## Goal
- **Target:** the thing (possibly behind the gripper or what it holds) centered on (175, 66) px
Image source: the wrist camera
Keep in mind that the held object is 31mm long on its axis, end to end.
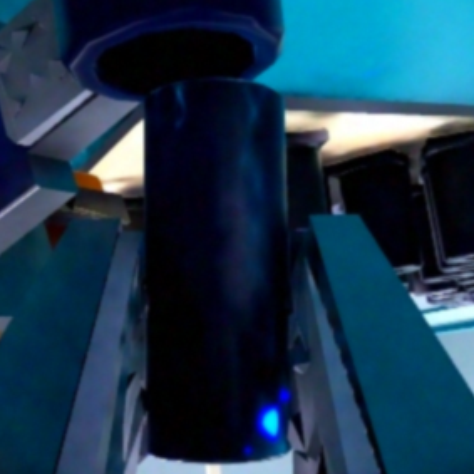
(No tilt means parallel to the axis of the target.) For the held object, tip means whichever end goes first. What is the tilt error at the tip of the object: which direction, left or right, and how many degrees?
Right, 6°
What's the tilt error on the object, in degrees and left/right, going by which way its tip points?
6° right
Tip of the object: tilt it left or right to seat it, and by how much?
Left by 6°
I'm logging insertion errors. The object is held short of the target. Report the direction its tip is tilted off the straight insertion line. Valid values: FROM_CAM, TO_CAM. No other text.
TO_CAM
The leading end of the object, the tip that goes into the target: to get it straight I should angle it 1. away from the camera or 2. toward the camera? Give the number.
1
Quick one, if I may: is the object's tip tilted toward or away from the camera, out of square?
Toward
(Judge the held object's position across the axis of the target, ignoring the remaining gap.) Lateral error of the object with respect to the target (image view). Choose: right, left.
Right
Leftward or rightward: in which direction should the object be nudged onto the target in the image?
Leftward
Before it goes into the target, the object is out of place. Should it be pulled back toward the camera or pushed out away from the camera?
Pulled back
